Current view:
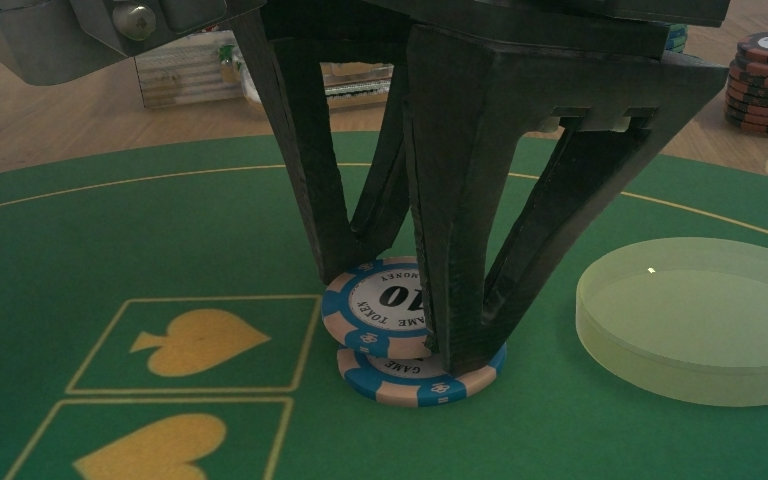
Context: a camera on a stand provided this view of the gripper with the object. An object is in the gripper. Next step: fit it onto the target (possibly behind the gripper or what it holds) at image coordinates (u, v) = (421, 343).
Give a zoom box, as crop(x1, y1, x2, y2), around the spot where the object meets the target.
crop(240, 100, 620, 480)
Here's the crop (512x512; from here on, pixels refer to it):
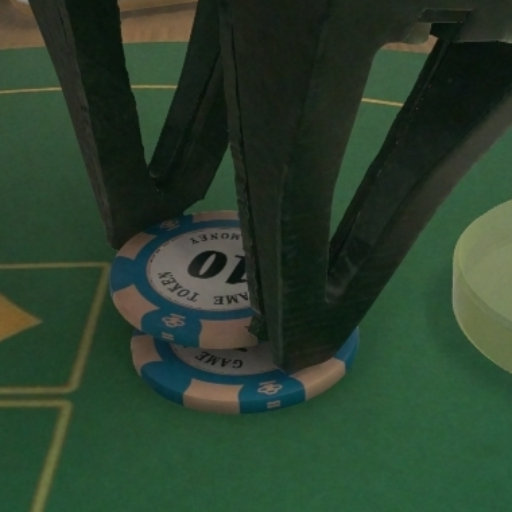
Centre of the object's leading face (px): (221, 281)

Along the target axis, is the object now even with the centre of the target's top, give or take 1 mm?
No

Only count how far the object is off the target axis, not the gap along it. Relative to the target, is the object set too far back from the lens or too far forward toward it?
Too far back from the lens, 7.4 mm.

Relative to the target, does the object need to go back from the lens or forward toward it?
Forward toward the lens, 7.4 mm.

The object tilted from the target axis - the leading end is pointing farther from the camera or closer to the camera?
Farther

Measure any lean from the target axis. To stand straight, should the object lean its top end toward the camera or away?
away
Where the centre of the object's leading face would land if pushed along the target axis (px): (223, 306)
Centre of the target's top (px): (244, 328)

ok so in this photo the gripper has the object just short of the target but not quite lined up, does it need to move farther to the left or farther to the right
farther to the right

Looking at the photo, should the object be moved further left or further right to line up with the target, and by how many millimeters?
Further right, 3.4 mm
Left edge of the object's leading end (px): (110, 286)
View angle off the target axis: 56 deg
